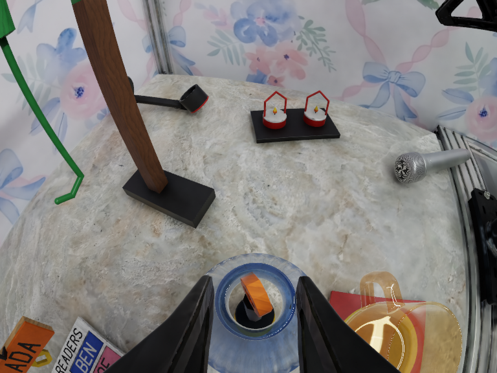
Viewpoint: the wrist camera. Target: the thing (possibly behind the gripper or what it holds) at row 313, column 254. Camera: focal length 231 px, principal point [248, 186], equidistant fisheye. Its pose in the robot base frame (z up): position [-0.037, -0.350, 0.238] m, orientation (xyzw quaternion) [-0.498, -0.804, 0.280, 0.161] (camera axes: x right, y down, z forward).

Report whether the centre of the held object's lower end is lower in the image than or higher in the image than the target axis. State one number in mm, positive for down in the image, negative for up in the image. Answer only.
2.4
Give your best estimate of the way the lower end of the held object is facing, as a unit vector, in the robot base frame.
[-0.02, 0.00, -1.00]
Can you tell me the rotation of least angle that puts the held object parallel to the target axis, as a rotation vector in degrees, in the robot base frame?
[0, -1, 0]
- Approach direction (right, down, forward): [0.02, 0.61, 0.79]
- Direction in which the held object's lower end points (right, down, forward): [0.02, 0.60, 0.80]
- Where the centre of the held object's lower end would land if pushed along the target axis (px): [255, 317]
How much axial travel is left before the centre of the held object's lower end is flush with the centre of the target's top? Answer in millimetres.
Unclear from nearly end-on: about 0 to 11 mm. A side view would help.
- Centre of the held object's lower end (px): [255, 316]
